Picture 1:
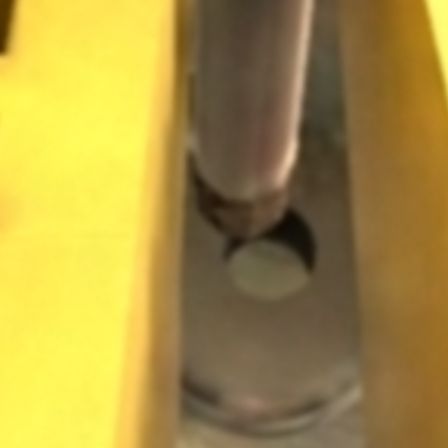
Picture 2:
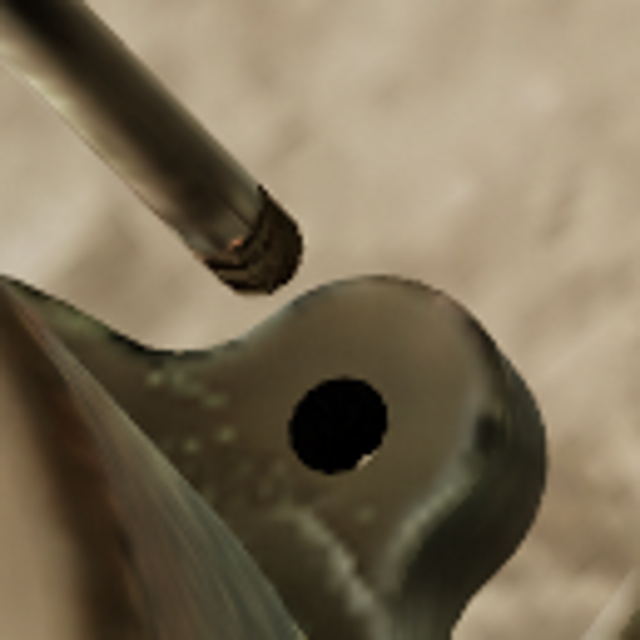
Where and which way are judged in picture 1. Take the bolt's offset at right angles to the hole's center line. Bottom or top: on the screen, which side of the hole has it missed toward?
bottom
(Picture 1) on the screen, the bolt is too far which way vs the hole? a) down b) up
a
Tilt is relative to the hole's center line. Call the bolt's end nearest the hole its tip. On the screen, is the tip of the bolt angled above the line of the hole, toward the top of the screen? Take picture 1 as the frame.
No
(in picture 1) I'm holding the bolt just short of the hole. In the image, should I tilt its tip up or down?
Up
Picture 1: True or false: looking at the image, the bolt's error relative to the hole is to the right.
False
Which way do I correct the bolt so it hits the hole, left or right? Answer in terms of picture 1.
right
